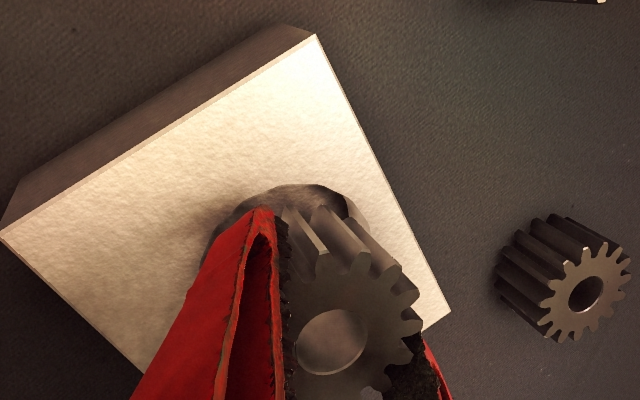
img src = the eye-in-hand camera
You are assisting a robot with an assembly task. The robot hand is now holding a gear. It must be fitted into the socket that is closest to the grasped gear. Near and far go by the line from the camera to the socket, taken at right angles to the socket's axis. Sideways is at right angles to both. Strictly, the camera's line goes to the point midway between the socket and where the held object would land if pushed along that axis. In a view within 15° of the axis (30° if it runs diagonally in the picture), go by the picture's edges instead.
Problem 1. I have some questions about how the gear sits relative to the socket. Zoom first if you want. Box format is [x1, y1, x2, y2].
[140, 90, 450, 400]
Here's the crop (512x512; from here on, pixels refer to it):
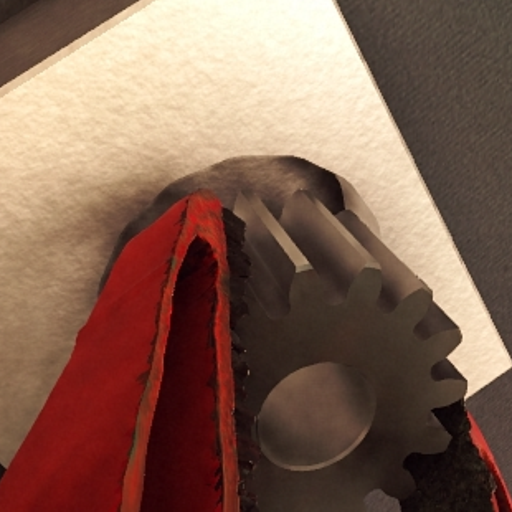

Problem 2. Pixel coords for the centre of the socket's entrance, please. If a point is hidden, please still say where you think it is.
[249, 293]

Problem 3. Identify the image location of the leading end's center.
[259, 318]

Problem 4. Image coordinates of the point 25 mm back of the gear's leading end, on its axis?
[316, 416]

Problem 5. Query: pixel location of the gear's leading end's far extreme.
[315, 412]

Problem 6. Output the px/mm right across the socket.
6.7

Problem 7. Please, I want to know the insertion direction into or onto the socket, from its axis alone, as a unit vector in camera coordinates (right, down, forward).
[-0.34, -0.38, 0.86]

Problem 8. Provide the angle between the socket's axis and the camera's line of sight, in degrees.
35°

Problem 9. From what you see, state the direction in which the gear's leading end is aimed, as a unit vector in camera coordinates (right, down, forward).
[-0.32, -0.34, 0.88]

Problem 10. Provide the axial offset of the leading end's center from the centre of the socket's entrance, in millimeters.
2.5 mm

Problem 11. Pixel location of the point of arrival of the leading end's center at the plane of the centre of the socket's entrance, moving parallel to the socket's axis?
[254, 309]

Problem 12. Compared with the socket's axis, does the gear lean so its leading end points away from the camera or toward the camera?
away

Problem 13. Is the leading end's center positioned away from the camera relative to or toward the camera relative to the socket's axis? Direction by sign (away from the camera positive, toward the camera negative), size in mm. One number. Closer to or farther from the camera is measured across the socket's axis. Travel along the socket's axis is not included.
3.0

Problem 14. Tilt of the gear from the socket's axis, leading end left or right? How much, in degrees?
0°
